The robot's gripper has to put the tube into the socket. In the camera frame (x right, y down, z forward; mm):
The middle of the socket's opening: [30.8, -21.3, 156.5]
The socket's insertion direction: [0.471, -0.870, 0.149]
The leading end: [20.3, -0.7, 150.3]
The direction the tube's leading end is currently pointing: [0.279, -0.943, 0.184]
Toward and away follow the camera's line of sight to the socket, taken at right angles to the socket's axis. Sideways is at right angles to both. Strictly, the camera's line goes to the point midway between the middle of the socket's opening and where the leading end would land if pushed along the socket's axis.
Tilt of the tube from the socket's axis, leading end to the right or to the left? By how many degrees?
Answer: 12° left
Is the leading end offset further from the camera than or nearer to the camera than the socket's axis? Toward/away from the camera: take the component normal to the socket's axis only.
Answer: Nearer
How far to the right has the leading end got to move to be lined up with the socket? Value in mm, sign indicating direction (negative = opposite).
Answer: -1
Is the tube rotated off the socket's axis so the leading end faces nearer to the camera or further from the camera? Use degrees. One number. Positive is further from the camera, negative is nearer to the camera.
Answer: 1
